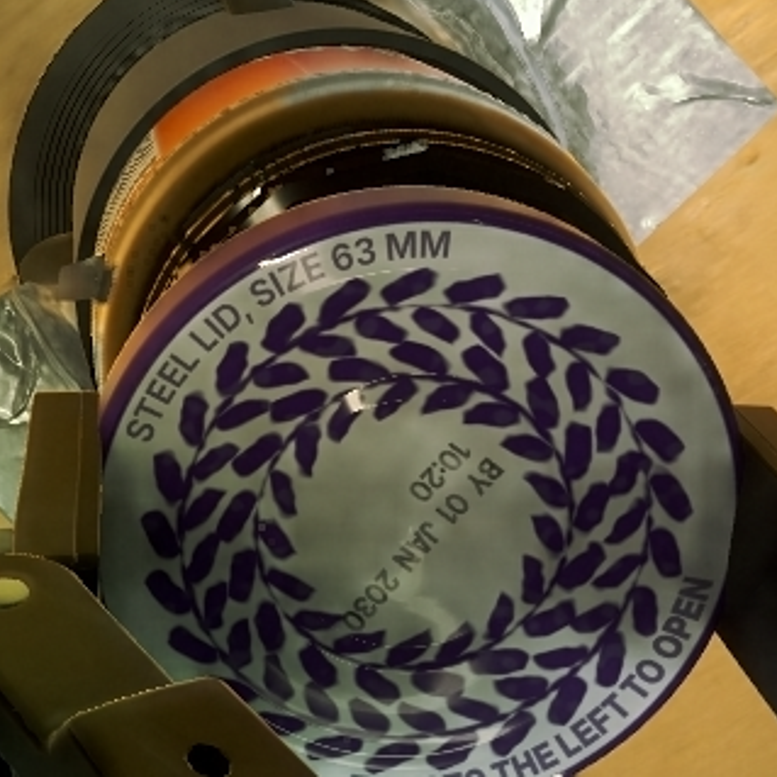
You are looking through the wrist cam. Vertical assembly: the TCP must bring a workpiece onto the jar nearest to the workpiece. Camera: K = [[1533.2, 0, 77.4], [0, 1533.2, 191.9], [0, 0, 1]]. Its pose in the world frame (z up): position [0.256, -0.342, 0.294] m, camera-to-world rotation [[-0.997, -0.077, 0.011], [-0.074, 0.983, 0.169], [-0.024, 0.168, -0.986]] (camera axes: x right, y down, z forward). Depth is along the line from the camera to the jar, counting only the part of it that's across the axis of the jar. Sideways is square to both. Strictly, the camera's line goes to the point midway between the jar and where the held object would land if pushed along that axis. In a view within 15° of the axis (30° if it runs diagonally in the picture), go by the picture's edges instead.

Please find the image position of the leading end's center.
(395, 489)
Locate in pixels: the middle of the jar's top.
(414, 424)
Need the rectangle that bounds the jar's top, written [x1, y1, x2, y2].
[140, 152, 691, 679]
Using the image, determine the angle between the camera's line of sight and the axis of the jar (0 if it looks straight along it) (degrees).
21.1 deg
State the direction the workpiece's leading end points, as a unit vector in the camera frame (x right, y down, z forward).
[-0.01, -0.23, 0.97]
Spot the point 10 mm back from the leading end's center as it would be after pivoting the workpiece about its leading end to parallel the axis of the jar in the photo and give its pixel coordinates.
(413, 525)
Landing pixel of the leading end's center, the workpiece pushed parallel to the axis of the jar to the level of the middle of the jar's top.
(385, 468)
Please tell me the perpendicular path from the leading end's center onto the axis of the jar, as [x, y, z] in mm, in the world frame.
[-2.6, -5.2, 0.0]
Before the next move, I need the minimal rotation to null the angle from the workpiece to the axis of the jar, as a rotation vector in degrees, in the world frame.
[4, 2, 0]
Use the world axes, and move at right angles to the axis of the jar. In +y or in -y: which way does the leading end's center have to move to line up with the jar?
-y
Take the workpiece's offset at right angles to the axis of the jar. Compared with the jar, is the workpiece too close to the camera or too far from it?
Too far
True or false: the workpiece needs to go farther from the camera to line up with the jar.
False
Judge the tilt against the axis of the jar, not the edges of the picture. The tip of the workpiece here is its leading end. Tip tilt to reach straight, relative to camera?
4.1° away from the camera.
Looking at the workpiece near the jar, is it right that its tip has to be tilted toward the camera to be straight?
No
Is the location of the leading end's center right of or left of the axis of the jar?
Left
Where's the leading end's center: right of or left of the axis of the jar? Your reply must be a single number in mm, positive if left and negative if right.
+5
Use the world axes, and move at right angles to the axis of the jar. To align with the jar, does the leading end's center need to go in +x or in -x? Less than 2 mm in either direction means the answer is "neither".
-x
